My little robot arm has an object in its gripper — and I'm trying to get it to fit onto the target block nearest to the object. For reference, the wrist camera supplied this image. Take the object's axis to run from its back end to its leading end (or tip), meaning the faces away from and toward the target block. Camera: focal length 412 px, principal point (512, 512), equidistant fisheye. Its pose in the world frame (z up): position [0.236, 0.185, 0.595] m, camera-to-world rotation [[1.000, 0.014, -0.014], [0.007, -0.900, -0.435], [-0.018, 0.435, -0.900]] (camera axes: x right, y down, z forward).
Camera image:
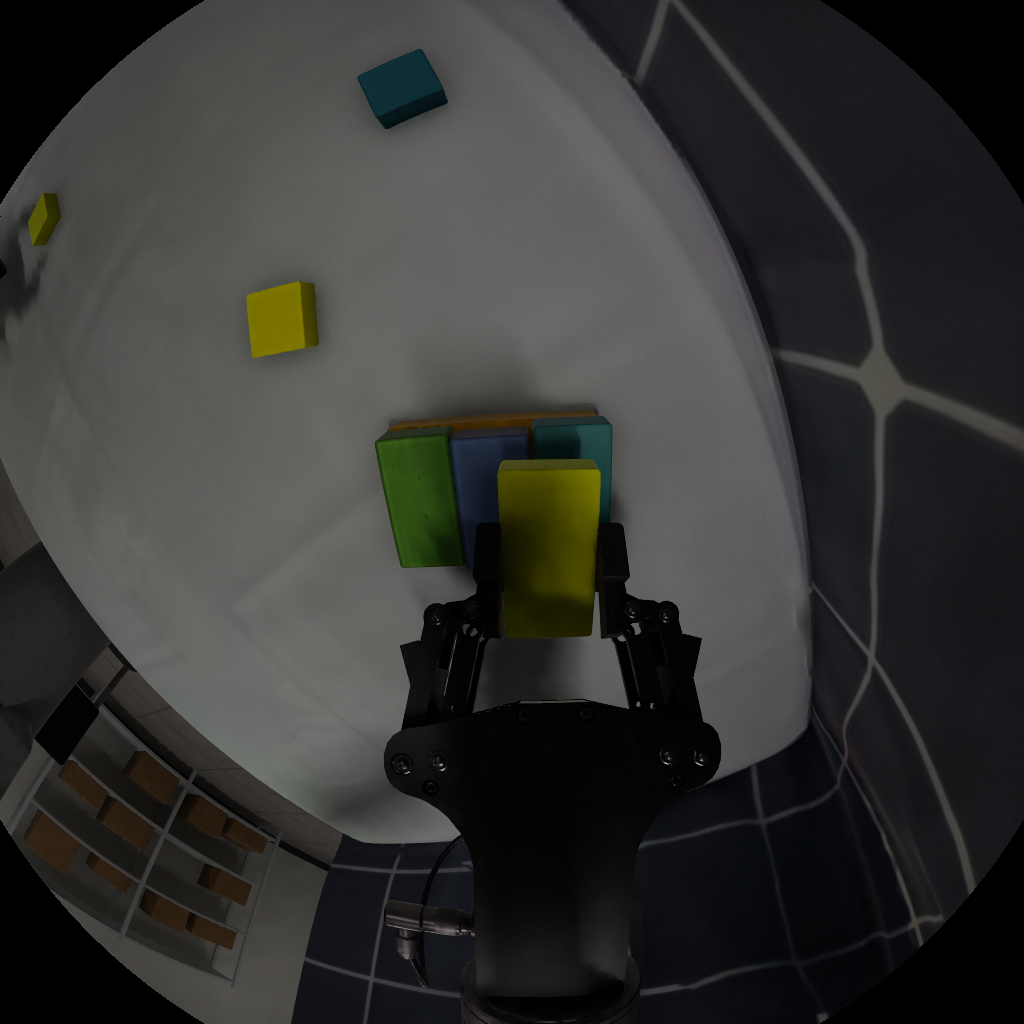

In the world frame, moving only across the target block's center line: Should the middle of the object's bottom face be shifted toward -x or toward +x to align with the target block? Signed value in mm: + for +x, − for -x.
-19.9
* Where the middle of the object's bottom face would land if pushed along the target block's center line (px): (543, 509)
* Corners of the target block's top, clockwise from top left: (447, 439), (529, 433), (536, 568), (466, 571)

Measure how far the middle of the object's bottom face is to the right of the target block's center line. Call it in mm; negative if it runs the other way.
19.9

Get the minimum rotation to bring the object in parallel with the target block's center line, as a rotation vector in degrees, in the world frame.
[6, 1, 0]

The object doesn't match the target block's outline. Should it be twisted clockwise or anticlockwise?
anticlockwise
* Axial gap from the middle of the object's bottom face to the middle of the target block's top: 28.0 mm
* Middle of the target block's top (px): (494, 508)
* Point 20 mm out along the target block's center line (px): (491, 531)
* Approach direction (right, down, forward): [0.02, -0.43, 0.90]
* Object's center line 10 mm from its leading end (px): (548, 556)

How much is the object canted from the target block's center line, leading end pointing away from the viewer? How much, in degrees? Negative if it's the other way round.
6

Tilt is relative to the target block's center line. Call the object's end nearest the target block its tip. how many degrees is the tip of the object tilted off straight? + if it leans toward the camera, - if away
-6°

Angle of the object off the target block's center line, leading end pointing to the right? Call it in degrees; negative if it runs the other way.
1

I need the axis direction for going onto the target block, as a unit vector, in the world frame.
[0.00, 0.00, -1.00]
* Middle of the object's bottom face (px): (547, 543)
